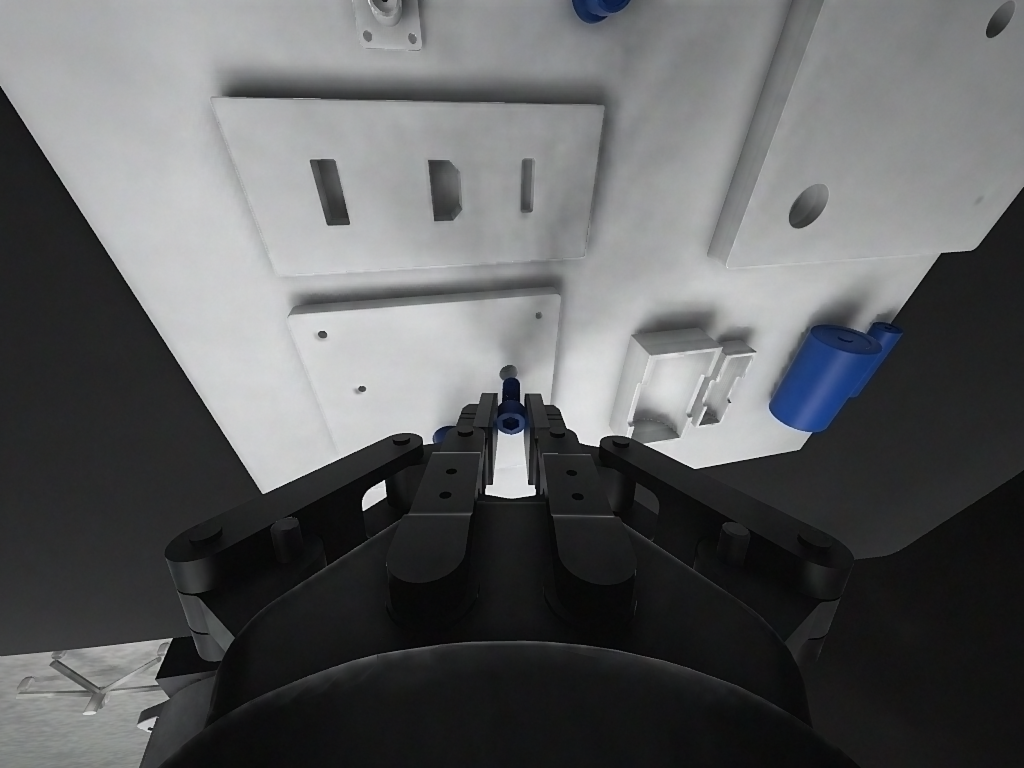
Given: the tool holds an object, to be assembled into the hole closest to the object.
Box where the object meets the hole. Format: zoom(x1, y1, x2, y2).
zoom(460, 350, 560, 450)
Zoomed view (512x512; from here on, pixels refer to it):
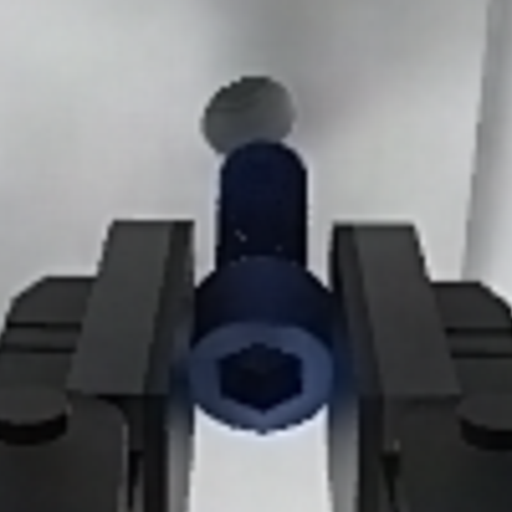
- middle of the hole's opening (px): (249, 118)
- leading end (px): (262, 172)
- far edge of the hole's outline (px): (262, 154)
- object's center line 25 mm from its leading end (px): (261, 351)
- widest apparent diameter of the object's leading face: 88 px
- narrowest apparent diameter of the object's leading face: 70 px
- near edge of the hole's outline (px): (236, 82)
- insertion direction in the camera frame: [-0.22, -0.60, 0.77]
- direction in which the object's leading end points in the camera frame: [0.00, -0.60, 0.80]
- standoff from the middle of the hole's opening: 5.0 mm
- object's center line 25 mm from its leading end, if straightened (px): (327, 350)
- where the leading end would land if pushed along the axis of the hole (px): (251, 141)
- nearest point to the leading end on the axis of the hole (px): (261, 149)

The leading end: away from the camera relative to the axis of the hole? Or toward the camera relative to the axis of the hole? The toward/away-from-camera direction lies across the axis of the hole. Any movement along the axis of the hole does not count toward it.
away

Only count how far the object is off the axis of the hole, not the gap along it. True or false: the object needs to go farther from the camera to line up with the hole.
False

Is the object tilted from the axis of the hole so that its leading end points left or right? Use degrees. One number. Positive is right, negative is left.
12

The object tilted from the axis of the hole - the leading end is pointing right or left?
right

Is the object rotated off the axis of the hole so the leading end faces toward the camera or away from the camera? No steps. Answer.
away

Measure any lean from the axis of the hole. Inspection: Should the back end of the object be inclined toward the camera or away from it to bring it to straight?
The back end should be inclined 5° away from the camera.
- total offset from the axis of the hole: 2.7 mm
